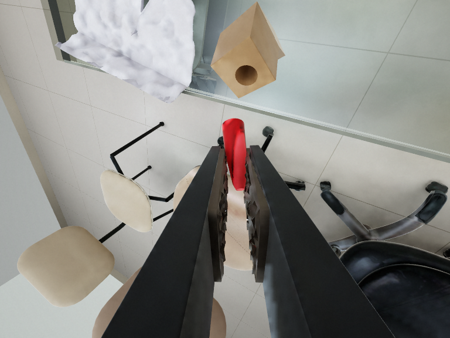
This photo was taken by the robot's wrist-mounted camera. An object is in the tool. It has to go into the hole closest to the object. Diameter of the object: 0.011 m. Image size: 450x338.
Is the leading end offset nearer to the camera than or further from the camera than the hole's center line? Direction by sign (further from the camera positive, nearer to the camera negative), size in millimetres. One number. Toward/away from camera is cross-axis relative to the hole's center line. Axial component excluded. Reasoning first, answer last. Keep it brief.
Leading end at (233, 125), hole at (246, 76)
Gap along the axis ≈ 32.6 mm
Pushed straight in, it lands at (242, 78)
Its miss has a component of 3.1 px further from the camera
Scale that way ≈ 1.61 px/mm
Offset = 3.1 / 1.61 = 1.9 mm
So: 1.9
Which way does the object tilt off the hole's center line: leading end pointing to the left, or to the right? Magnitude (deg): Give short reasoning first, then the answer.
Leading end at (233, 125)
30 mm back along its center line: (239, 184)
If it were straight, that would be at (221, 184)
The difference has a component of 17.7 px to the right
At about 2.4 px/mm, that's 17.7 / 2.4 = 7.4 mm
Its rear end leans asin(7.4 / 30) = 14° that way, so its leading end points to the left
So: 14° left
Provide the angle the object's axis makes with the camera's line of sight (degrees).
53
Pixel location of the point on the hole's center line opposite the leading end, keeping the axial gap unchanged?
(237, 124)
